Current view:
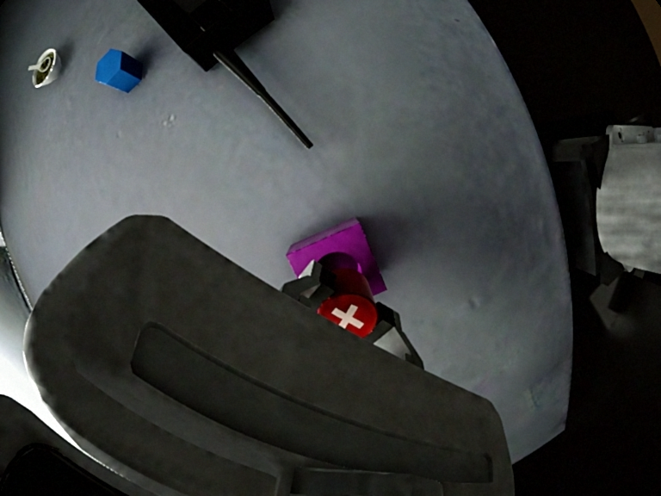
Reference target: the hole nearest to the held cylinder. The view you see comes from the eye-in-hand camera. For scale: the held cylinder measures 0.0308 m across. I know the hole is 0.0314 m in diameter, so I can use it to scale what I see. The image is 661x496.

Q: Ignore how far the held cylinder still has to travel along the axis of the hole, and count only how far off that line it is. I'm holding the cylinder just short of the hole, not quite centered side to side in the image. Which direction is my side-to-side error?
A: Rightward.
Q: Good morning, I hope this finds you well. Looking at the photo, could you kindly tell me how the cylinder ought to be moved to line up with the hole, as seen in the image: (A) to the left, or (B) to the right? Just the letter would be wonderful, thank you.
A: A
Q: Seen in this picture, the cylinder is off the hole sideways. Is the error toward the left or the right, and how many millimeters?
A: Toward the right, 2.1 mm
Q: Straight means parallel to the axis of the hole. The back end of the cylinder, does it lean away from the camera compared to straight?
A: Yes
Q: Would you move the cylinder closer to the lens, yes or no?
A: Yes
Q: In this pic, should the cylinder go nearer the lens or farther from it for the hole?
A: Nearer
